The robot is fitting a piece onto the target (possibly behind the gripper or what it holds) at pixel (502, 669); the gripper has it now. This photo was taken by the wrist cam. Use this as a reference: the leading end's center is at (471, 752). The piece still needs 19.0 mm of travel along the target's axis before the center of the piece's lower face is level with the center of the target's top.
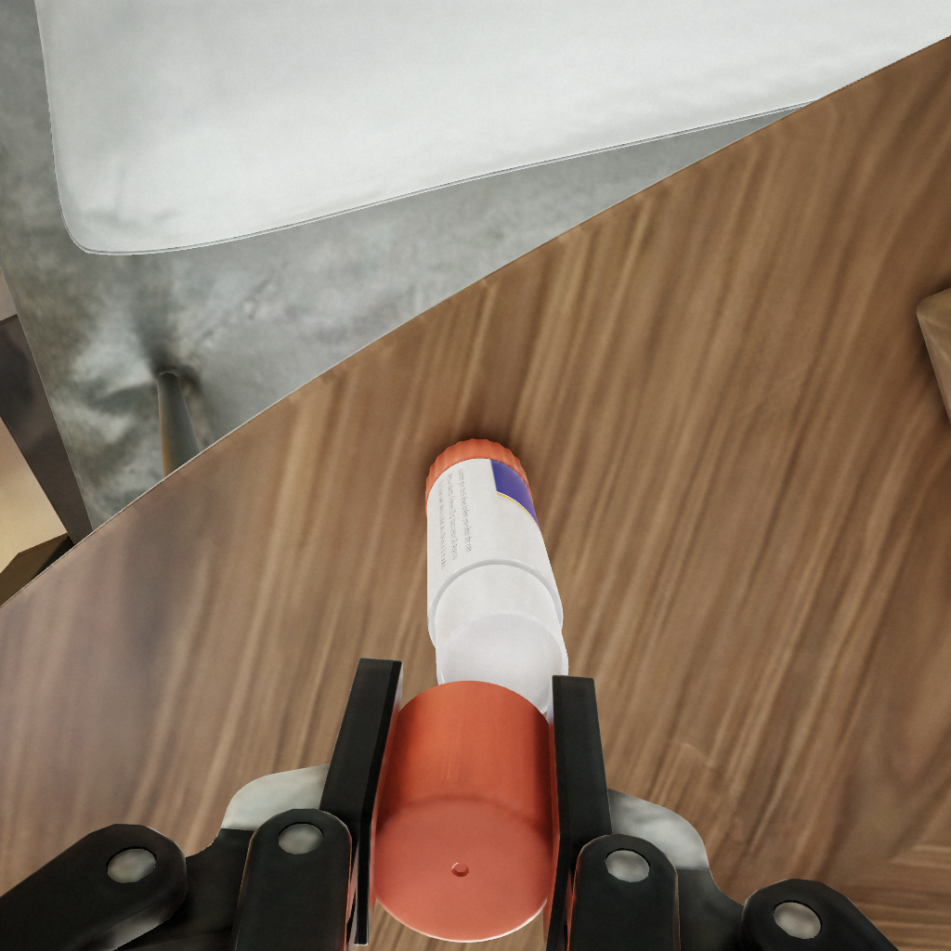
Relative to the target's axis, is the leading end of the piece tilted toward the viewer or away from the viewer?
Toward
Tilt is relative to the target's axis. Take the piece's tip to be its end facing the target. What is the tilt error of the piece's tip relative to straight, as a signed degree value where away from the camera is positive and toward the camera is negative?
-2°
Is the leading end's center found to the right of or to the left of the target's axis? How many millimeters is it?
6.6 mm left
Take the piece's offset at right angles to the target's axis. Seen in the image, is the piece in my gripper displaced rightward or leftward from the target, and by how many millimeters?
Leftward, 6.6 mm
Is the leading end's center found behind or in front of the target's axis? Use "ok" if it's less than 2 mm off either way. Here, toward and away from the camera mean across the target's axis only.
Behind
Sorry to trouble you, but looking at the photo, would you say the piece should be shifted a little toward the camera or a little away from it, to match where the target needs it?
toward
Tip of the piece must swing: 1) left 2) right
1
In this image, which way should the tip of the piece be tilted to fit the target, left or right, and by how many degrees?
Left, 6 degrees
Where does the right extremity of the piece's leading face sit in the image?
(556, 748)
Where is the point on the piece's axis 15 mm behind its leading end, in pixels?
(465, 816)
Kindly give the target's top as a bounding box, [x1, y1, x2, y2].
[436, 610, 568, 727]
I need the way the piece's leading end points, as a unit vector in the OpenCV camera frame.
[0.06, -0.37, 0.93]
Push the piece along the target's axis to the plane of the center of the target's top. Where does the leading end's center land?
(466, 690)
